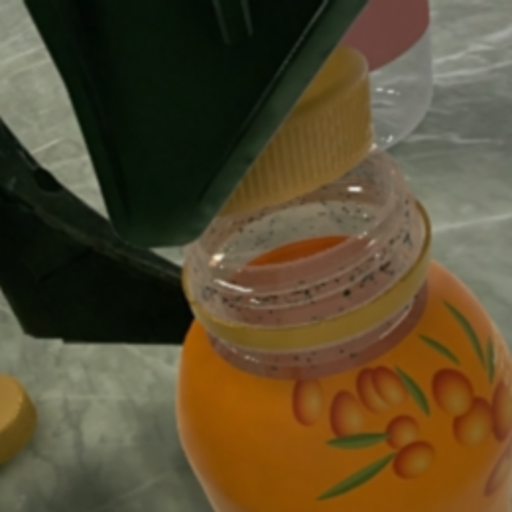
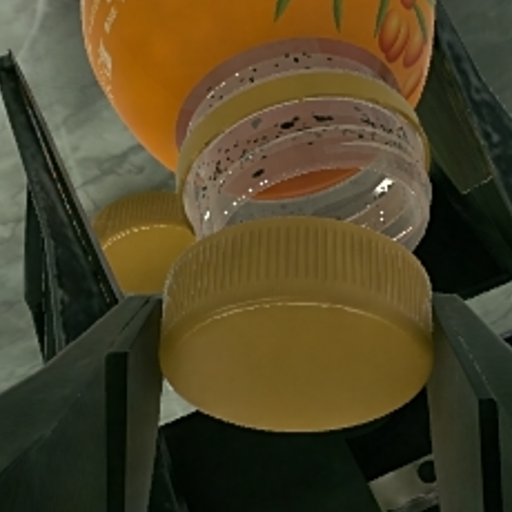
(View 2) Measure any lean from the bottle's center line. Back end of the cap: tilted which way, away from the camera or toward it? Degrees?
Toward the camera, 2.7°

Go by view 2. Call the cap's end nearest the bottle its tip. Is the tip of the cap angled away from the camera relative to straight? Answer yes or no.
yes

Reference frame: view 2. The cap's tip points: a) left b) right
b

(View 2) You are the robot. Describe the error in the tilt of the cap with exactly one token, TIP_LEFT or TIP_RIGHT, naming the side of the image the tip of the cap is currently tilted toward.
TIP_RIGHT

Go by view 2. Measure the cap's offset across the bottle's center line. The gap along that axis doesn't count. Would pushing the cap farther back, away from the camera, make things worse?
Yes

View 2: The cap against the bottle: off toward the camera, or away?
away

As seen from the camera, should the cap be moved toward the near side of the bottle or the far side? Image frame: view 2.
near

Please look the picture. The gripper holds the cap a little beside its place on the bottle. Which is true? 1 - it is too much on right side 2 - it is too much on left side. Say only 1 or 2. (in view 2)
2

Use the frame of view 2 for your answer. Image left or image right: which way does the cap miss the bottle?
Image left

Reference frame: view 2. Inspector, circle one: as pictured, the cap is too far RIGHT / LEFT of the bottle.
Left
